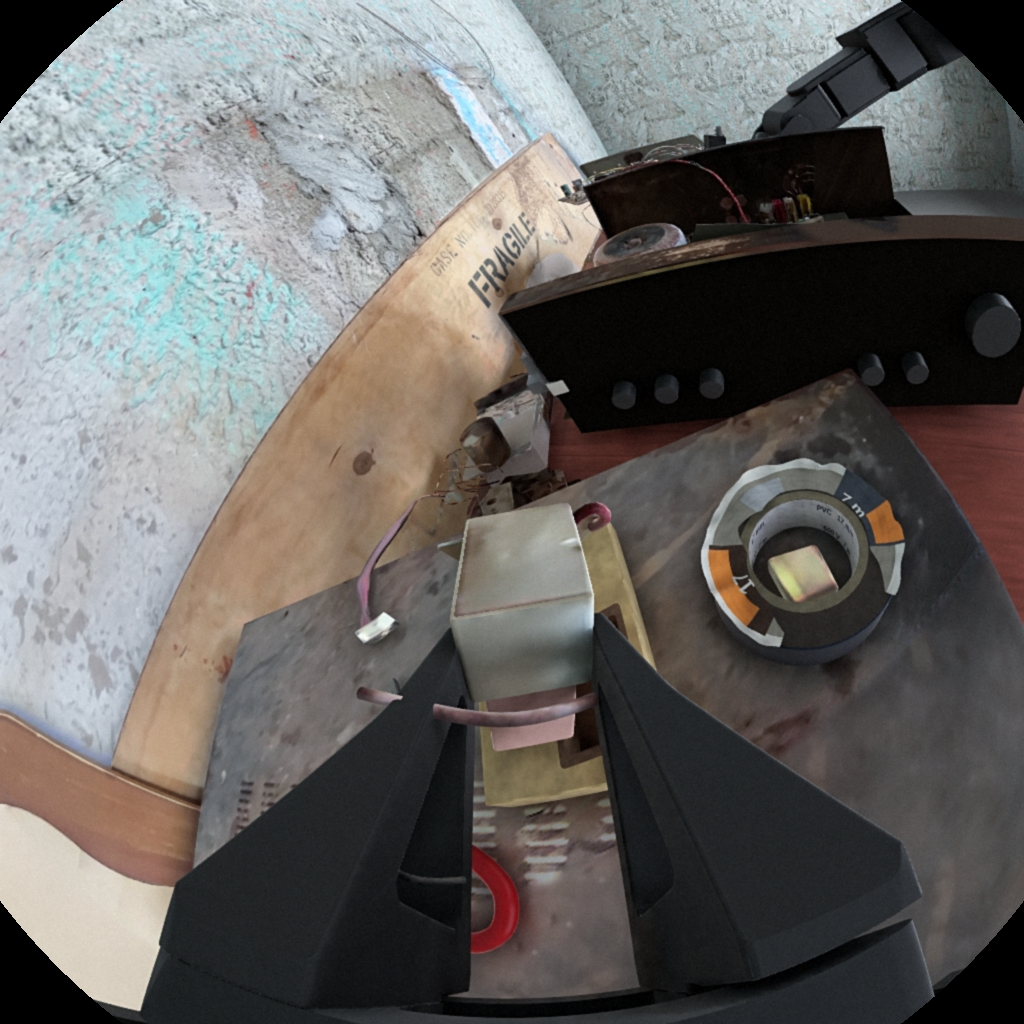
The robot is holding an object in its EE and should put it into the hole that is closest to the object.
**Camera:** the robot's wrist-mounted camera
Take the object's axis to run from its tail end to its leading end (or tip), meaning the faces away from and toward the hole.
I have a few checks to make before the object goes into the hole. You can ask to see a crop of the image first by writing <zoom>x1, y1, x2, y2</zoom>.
<zoom>370, 430, 790, 850</zoom>
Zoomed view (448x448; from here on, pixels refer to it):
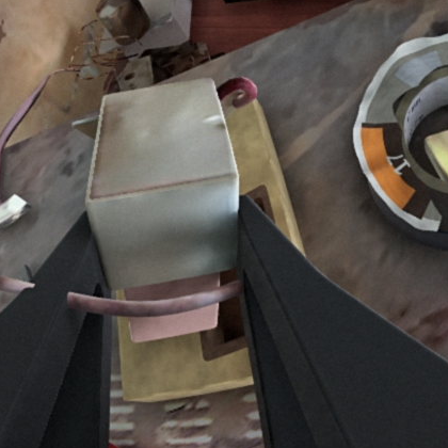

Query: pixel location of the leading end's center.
(172, 281)

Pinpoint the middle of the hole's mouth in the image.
(237, 270)

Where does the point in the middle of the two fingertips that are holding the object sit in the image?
(168, 224)

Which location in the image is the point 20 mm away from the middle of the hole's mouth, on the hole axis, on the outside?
(208, 250)

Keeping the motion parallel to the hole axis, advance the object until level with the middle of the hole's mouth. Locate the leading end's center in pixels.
(188, 290)

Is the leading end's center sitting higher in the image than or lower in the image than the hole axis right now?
lower

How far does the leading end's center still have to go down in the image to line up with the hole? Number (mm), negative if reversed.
-3.0

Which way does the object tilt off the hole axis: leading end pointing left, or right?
left

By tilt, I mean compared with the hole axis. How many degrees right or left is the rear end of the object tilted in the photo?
21° right.

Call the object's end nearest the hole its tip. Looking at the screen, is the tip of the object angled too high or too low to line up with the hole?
Too low

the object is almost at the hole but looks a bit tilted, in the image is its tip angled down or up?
its tip is angled down.

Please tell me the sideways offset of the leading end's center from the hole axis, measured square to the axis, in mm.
15.3 mm
